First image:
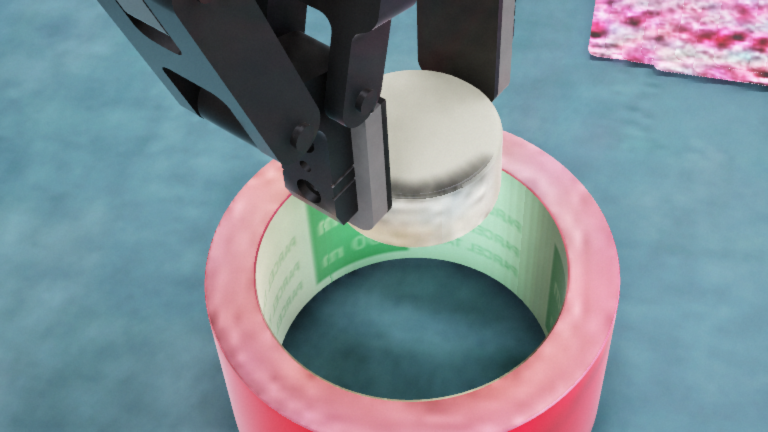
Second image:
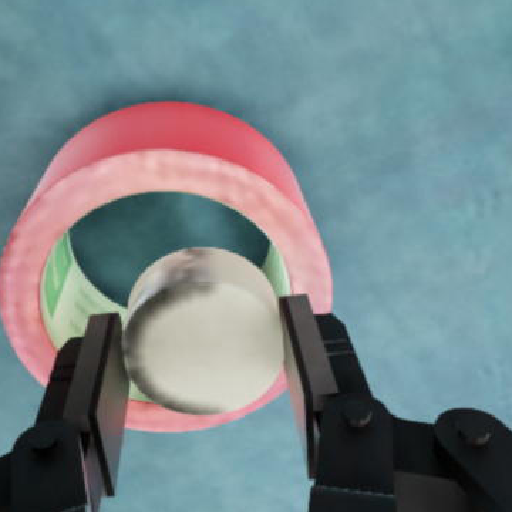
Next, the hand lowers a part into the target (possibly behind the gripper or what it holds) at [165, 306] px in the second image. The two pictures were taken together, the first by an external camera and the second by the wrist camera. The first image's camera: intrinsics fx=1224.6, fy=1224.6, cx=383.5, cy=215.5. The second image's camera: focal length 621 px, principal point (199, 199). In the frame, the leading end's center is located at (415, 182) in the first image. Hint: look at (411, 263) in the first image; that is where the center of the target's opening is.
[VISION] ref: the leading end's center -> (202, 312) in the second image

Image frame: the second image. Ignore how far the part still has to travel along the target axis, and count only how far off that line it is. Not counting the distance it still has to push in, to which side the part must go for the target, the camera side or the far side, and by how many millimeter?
To the far side, 8.3 mm.

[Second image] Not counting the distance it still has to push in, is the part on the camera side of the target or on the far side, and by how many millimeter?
On the camera side, 8.3 mm.
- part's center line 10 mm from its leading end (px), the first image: (414, 154)
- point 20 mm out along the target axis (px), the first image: (409, 211)
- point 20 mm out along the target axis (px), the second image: (163, 349)
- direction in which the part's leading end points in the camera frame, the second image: [-0.01, -0.39, 0.92]
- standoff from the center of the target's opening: 1.45 cm
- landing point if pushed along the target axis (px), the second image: (201, 283)
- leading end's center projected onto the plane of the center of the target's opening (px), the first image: (416, 220)

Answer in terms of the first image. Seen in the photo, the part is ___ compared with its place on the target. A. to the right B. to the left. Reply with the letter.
A

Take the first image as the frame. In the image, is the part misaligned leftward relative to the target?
No
